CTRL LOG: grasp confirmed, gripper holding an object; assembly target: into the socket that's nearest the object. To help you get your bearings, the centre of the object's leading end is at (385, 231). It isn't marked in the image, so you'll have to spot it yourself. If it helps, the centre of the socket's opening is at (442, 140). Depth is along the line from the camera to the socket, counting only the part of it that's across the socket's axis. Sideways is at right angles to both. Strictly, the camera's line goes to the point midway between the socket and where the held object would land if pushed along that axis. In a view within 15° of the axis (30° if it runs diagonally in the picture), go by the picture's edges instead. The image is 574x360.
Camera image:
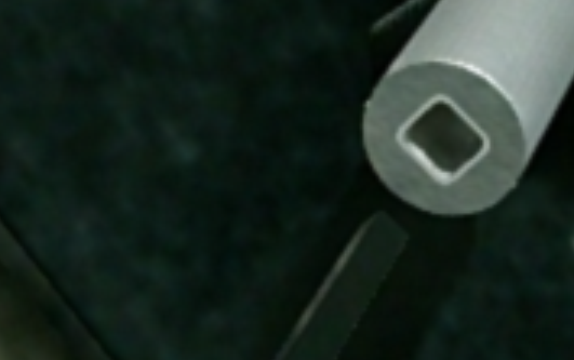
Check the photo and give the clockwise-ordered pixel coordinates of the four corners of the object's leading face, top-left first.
(357, 228), (383, 205), (413, 234), (386, 257)
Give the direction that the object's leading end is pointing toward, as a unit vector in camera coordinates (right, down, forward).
[0.30, -0.54, 0.79]
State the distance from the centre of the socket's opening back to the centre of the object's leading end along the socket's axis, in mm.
23.3 mm
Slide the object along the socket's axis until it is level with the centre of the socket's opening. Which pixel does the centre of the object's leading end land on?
(431, 158)
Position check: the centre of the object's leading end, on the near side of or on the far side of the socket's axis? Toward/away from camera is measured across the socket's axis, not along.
Far side
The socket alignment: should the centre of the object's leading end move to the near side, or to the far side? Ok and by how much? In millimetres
Near side, 3.8 mm
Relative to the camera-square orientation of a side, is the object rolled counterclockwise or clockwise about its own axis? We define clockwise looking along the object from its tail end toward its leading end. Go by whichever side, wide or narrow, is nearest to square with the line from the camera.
Clockwise
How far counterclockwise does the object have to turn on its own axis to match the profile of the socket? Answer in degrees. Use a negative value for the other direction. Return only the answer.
1
